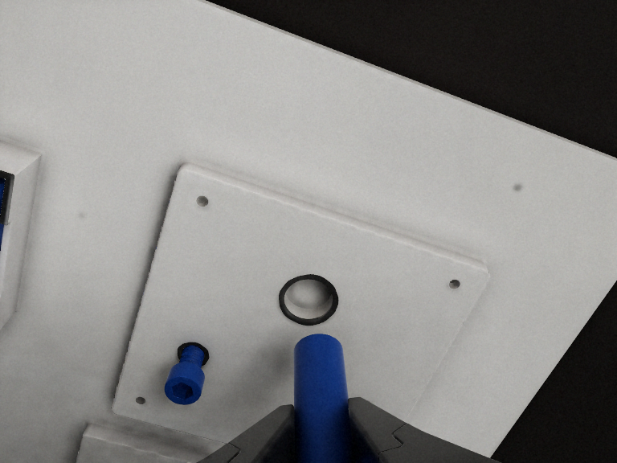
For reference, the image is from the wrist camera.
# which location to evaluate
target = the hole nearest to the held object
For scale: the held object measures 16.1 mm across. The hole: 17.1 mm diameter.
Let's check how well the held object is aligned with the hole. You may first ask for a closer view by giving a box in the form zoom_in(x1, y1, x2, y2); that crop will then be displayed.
zoom_in(190, 133, 520, 463)
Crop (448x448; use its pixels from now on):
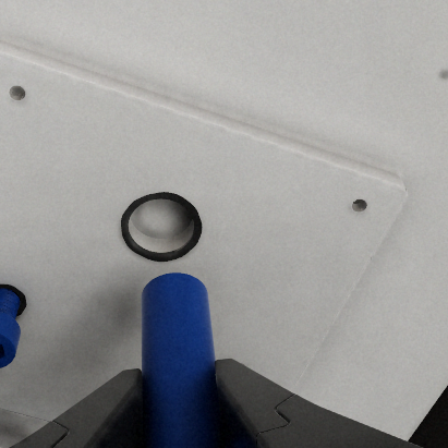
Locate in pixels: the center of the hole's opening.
(161, 227)
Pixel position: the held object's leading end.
(174, 296)
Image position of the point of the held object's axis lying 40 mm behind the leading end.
(183, 439)
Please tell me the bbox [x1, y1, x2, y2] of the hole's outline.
[128, 199, 194, 254]
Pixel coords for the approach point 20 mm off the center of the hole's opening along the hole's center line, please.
(160, 274)
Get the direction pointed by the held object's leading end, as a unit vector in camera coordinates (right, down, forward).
[-0.03, -0.53, 0.85]
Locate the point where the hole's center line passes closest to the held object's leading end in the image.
(160, 274)
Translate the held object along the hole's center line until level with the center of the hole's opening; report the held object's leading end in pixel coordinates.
(173, 248)
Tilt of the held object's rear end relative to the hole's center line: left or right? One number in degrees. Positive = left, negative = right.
-2
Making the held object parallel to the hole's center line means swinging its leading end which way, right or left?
right
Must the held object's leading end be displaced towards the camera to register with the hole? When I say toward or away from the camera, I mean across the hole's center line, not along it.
yes
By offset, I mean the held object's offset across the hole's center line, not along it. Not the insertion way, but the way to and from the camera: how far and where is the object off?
6.7 mm too far from the camera
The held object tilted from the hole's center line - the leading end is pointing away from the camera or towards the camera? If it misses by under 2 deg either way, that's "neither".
towards
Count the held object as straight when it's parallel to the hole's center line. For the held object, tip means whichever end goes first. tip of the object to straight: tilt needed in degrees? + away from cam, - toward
+5°
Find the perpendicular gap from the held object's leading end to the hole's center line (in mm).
7.5 mm
